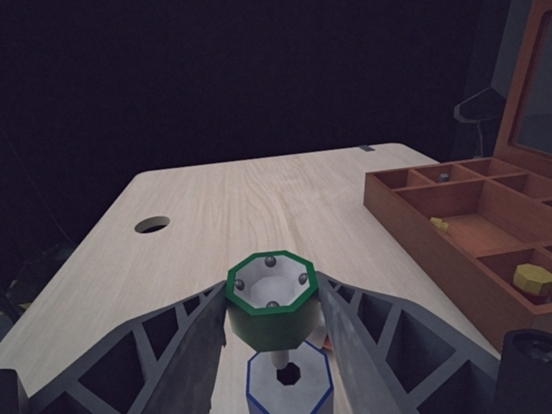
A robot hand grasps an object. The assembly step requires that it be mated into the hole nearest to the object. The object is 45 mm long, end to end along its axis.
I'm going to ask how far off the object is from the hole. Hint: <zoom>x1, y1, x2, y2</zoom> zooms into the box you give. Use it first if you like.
<zoom>220, 300, 330, 410</zoom>
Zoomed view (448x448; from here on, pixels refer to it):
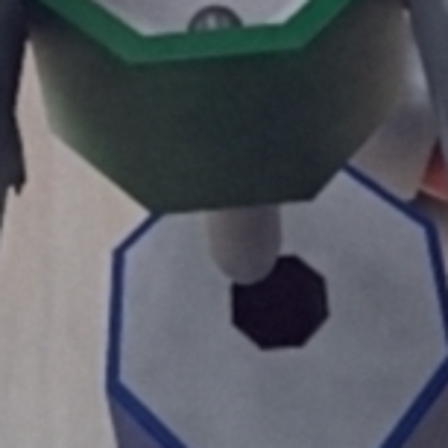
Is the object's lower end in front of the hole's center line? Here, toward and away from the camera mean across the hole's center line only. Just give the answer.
yes
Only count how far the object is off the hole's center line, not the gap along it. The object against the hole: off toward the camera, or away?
toward the camera
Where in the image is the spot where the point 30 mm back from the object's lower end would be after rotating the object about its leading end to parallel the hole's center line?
(223, 39)
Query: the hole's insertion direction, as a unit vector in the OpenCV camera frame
[0.08, 0.89, 0.46]
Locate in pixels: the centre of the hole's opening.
(279, 300)
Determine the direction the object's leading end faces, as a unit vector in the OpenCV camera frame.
[0.08, 0.88, 0.47]
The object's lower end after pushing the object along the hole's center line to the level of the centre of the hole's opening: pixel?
(253, 321)
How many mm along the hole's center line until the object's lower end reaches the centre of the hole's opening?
10.3 mm
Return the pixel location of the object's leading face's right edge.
(279, 254)
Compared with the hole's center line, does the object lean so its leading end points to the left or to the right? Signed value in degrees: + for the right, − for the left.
0.2
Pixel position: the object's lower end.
(246, 258)
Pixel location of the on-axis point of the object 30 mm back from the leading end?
(222, 42)
